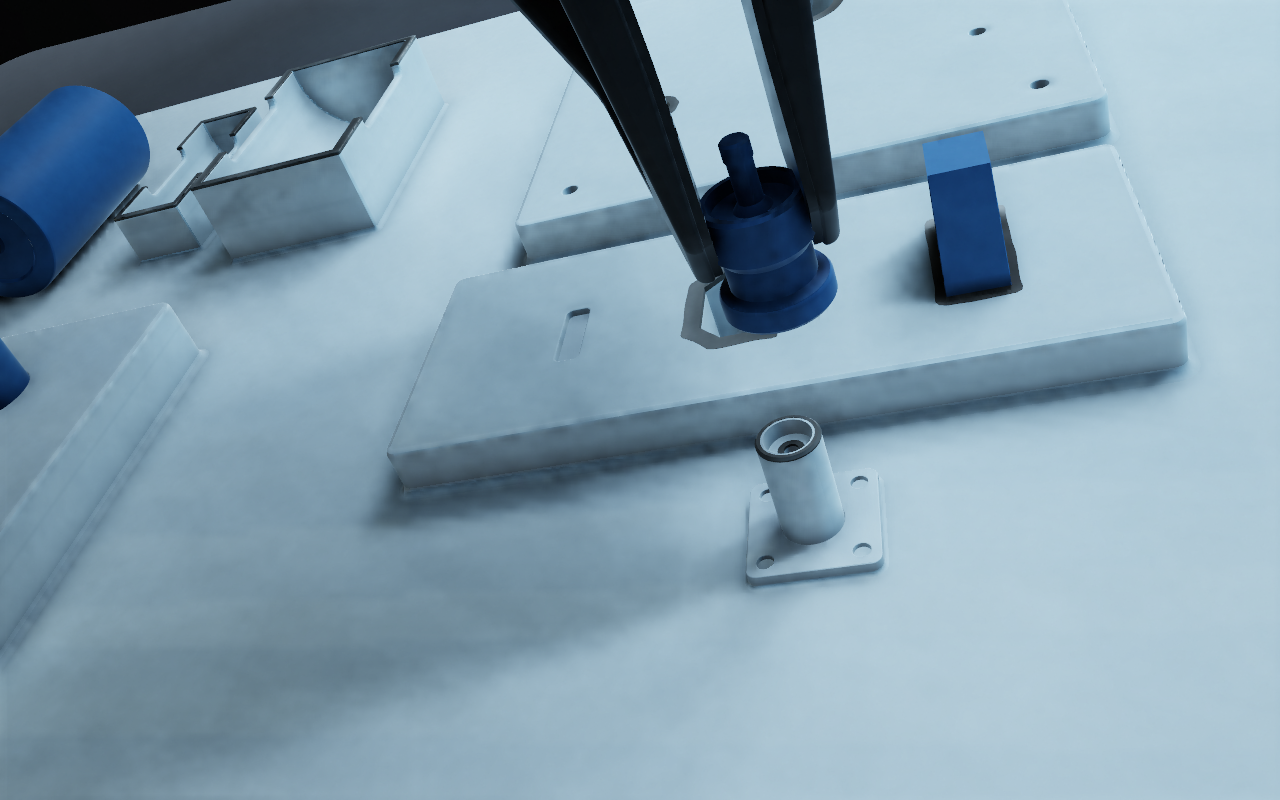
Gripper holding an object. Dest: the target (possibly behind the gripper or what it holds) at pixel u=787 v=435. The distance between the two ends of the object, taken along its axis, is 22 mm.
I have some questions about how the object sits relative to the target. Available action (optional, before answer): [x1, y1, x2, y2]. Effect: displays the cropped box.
[550, 20, 1080, 550]
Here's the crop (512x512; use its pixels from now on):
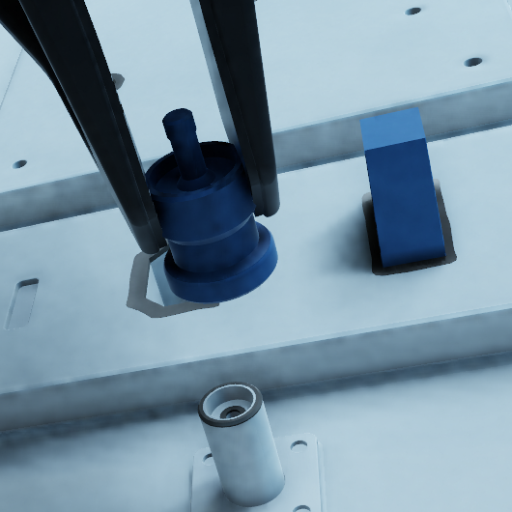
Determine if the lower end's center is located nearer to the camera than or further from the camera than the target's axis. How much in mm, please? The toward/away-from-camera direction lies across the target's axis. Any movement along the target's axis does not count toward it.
Further, 4 mm
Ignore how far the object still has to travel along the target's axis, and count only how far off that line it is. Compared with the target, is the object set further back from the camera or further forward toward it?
Further back
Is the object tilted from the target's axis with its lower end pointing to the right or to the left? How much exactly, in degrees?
Right, 1 degree
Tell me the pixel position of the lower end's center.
(223,271)
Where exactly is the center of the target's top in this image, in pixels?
(229,401)
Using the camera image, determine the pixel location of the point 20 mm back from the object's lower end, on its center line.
(180,127)
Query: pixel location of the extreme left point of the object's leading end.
(169,287)
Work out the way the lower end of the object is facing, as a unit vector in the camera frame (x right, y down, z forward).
[0.31, 0.75, 0.58]
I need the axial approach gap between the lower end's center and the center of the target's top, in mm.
16 mm
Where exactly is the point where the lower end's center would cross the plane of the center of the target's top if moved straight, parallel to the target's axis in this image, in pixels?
(251,372)
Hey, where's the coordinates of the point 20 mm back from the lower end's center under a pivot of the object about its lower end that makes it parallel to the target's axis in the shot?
(182,126)
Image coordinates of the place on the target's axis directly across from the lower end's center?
(198,299)
